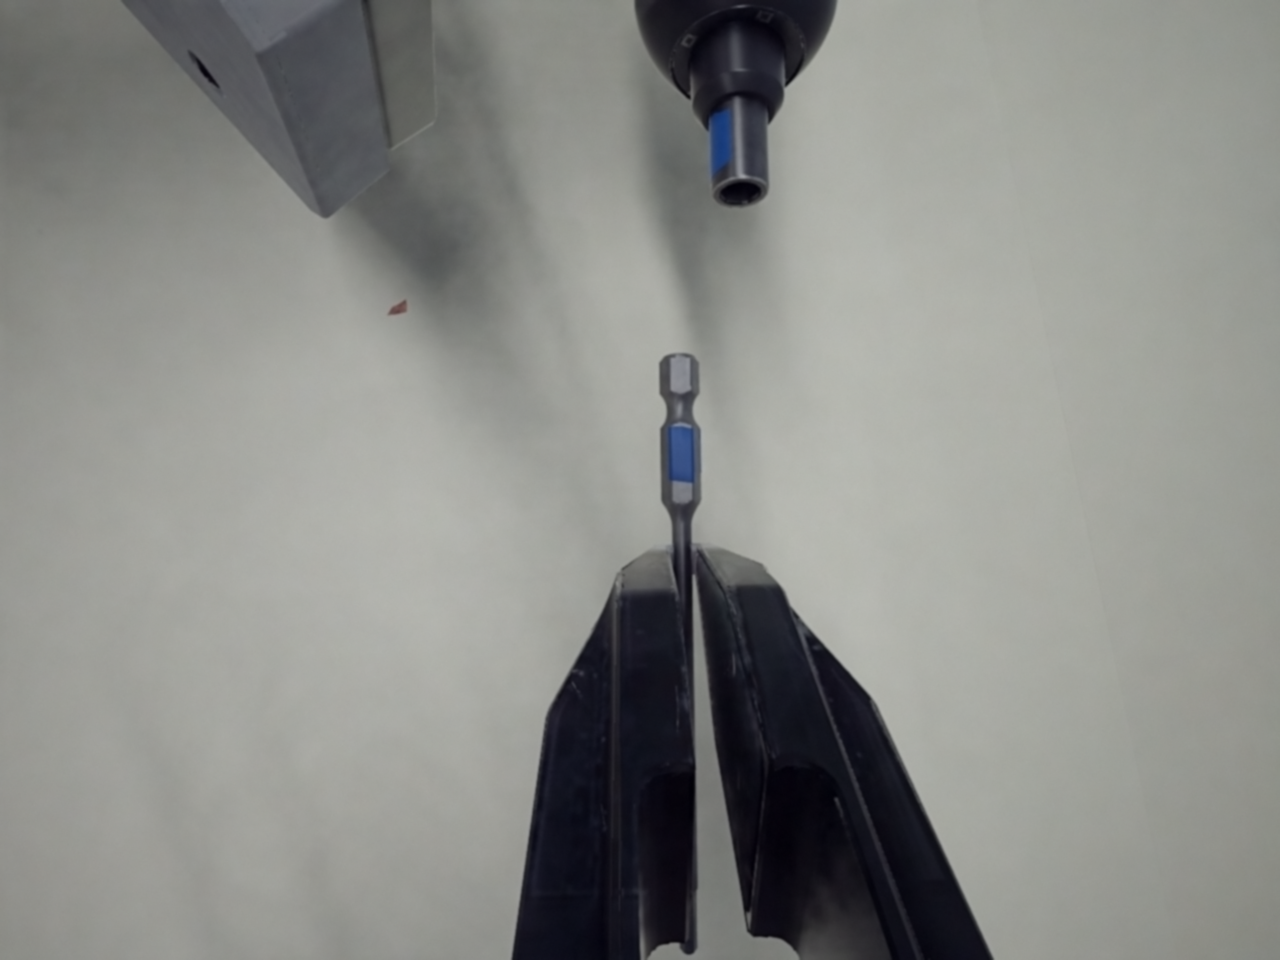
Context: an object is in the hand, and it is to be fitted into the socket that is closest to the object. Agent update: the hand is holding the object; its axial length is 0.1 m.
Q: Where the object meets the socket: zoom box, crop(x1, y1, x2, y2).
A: crop(480, 60, 930, 510)
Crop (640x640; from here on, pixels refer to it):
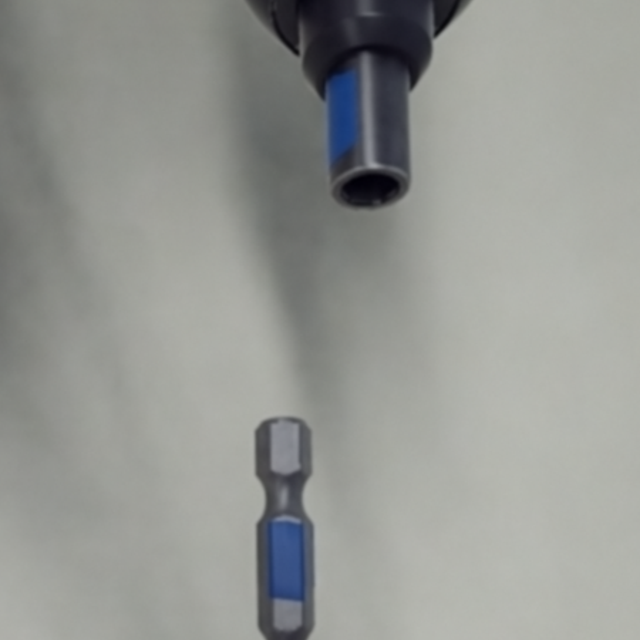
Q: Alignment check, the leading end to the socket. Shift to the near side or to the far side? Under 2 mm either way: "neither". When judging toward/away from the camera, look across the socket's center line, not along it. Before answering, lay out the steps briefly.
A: Leading end at (282, 421), socket at (369, 190)
Gap along the axis ≈ 28.5 mm
Pushed straight in, it lands at (279, 201)
Its miss has a component of 3.8 px to the far side
Scale that way ≈ 4.29 px/mm
Offset = 3.8 / 4.29 = 0.9 mm
Final answer: neither
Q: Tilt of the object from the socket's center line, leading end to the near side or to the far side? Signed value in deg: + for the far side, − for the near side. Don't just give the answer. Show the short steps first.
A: If it were straight, the object would be seen about 74° from end-on
It's seen about 76° from end-on
Its rear end leans 76 - 74 = 2° to the far side, so its leading end points to the near side
Final answer: -2
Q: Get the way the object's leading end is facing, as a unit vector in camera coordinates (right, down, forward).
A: [-0.01, -1.00, 0.06]
